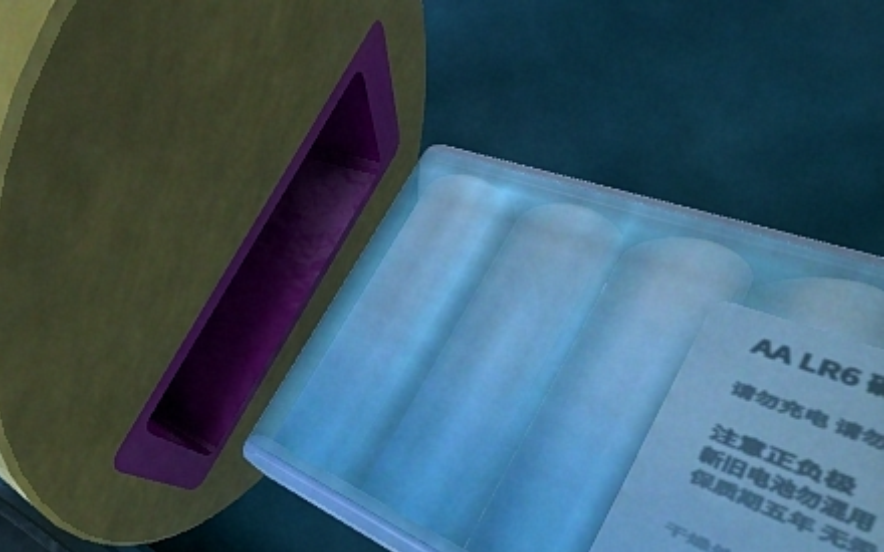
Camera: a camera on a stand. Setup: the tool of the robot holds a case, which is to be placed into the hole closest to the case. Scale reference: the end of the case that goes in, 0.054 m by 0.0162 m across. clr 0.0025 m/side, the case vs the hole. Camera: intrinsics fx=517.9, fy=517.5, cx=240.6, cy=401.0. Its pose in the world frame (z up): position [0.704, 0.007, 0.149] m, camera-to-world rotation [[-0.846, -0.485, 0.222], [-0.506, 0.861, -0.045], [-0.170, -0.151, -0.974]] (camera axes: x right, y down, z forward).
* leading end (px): (341, 312)
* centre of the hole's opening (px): (278, 280)
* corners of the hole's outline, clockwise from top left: (361, 63), (382, 166), (210, 458), (141, 430)
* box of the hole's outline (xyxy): [141, 63, 382, 458]
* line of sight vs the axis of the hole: 60°
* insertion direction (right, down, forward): [-0.77, -0.43, 0.46]
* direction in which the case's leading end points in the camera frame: [-0.80, -0.44, 0.41]
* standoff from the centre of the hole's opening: 9.9 mm
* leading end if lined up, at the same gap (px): (333, 302)
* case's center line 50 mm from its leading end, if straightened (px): (739, 473)
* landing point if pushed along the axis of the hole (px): (288, 290)

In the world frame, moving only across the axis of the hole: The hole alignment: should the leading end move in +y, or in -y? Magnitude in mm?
+y, 0.5 mm

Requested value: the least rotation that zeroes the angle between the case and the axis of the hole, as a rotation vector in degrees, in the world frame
[0, 4, -1]

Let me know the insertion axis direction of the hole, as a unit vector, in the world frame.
[0.97, 0.00, -0.25]

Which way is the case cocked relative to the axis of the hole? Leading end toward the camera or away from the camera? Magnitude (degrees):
toward, 4°

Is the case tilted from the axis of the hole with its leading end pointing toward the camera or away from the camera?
toward

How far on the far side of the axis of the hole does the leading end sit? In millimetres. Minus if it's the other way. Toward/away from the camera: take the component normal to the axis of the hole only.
+4.3

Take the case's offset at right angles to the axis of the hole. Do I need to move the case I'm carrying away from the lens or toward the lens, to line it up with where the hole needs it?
I need to move it toward the lens.
